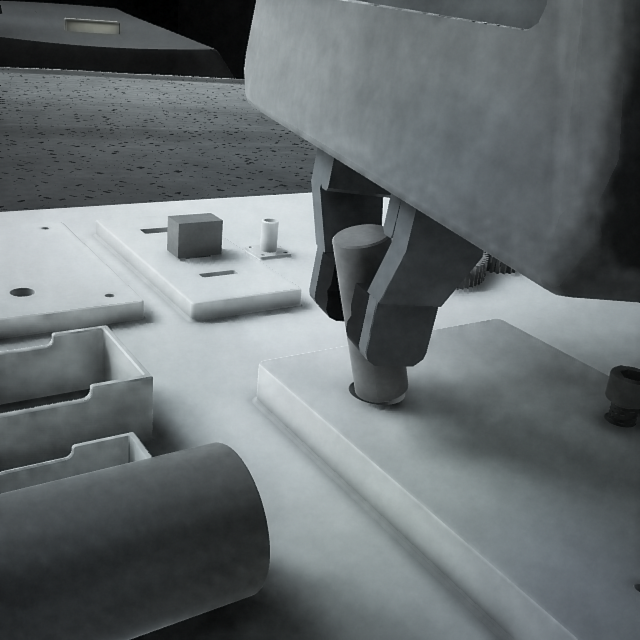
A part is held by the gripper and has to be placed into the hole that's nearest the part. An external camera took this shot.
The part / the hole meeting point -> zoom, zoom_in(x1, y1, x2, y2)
zoom_in(270, 220, 530, 480)
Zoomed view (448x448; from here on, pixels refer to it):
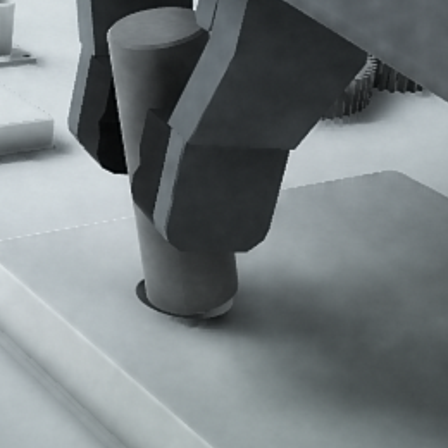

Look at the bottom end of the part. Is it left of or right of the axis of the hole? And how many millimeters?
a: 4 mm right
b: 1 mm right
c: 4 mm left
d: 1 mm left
b

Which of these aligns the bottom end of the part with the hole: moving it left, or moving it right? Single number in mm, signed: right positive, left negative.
-1

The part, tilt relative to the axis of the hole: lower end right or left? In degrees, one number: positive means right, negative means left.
12.9

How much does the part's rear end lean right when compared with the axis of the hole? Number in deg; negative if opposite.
-12.9

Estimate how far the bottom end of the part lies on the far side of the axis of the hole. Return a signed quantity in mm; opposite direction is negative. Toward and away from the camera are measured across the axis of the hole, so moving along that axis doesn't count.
-3

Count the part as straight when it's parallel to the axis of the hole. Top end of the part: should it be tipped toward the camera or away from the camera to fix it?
away

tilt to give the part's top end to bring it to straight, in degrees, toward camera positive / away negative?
-6.9°
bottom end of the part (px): [192, 290]
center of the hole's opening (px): [184, 294]
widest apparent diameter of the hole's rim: 96 px
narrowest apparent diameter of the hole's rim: 43 px
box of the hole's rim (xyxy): [136, 272, 232, 317]
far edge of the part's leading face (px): [194, 265]
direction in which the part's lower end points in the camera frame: [0.15, 0.88, 0.46]
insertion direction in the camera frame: [-0.09, 0.92, 0.38]
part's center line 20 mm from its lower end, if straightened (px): [206, 183]
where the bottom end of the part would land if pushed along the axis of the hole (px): [190, 303]
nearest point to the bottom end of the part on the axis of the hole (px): [186, 281]
